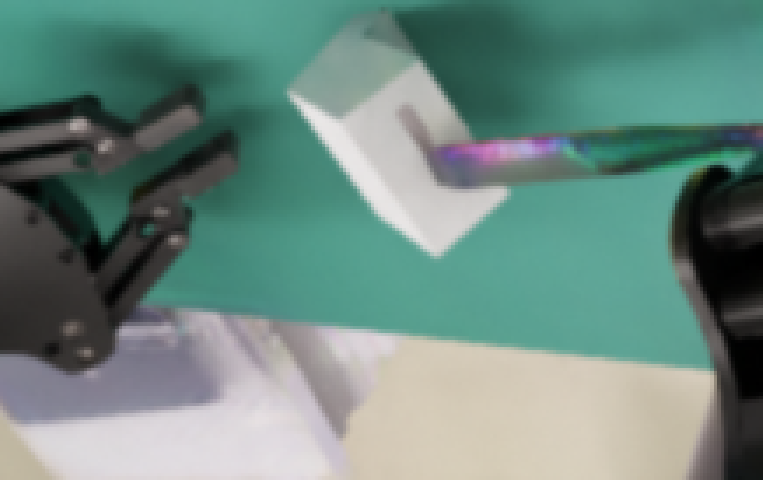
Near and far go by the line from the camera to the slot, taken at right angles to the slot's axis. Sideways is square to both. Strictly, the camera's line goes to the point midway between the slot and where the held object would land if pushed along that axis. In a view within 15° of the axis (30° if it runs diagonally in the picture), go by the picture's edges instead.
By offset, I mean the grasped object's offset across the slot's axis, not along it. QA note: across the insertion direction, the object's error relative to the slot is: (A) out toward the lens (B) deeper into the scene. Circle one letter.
B

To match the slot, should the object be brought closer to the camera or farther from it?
Closer

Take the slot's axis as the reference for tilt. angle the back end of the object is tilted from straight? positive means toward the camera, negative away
-3°

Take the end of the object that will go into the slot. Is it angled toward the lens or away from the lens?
Toward the lens

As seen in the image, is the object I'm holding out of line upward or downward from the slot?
downward

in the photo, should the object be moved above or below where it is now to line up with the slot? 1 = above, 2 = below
1

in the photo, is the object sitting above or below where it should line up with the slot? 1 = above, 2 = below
2

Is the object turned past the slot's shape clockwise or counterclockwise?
clockwise

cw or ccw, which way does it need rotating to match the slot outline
ccw

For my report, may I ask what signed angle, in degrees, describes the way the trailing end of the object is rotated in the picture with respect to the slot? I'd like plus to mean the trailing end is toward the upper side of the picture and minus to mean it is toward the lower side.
+20°

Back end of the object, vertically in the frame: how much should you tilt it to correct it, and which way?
20°, down
